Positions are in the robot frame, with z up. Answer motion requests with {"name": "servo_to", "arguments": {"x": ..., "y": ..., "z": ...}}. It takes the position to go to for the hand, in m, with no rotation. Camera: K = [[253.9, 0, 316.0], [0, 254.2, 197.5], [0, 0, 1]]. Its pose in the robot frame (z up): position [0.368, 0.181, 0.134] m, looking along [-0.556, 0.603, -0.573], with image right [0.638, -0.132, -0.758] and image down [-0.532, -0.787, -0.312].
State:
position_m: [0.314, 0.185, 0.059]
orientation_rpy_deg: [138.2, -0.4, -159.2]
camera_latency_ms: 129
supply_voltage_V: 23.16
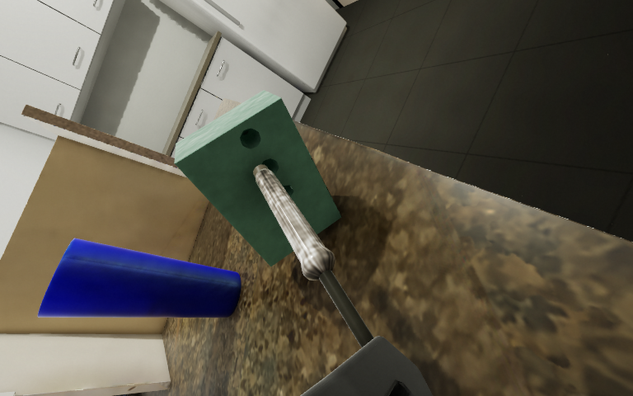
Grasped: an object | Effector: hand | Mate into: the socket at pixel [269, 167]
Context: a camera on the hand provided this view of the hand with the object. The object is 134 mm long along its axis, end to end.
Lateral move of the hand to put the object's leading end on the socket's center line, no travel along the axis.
{"name": "servo_to", "arguments": {"x": 0.315, "y": 0.185, "z": 0.050}}
